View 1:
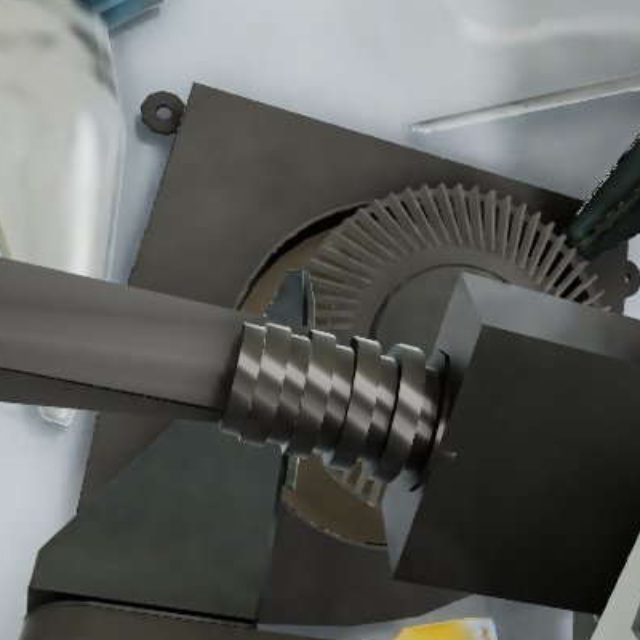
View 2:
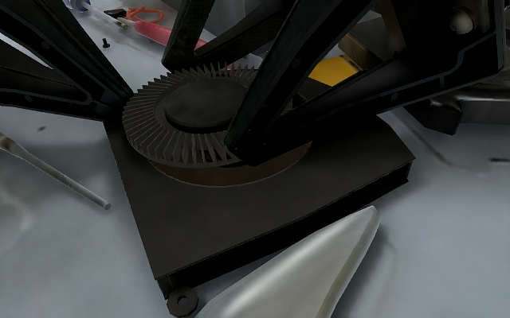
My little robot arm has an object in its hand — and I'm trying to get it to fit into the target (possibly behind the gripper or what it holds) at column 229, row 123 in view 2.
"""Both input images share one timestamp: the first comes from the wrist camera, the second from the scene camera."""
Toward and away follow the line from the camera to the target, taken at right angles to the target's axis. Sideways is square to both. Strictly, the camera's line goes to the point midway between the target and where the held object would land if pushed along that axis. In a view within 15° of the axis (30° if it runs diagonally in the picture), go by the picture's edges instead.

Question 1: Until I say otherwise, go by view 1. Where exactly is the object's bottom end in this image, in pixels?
[452, 355]
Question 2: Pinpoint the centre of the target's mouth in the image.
[406, 372]
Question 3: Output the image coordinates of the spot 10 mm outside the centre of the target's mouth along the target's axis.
[418, 364]
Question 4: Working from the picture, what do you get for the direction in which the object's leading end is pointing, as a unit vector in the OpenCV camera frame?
[-0.31, 0.09, 0.95]
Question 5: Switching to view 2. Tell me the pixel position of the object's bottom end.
[209, 112]
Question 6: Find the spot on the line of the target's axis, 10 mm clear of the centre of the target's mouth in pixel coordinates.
[226, 99]
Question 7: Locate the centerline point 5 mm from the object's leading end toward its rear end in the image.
[207, 100]
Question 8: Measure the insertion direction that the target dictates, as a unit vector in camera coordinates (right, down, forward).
[0.06, 0.73, 0.68]
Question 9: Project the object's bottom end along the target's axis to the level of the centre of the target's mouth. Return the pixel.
[210, 117]
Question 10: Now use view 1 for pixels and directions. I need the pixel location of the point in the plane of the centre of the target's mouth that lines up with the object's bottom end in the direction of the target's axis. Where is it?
[449, 357]
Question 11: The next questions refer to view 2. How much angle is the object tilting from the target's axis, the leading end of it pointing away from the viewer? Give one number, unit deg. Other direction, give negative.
-1
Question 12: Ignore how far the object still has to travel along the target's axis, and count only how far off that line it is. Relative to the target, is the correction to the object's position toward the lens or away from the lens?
Toward the lens
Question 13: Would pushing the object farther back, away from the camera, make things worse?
Yes
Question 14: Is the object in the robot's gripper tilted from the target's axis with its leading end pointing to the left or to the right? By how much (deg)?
left, 1 deg
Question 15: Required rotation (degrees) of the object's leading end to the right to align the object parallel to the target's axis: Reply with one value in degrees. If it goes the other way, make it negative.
1
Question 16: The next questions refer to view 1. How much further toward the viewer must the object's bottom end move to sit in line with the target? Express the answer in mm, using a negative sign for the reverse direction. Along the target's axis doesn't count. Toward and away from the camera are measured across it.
8
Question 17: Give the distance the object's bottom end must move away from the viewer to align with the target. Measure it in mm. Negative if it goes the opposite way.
-8
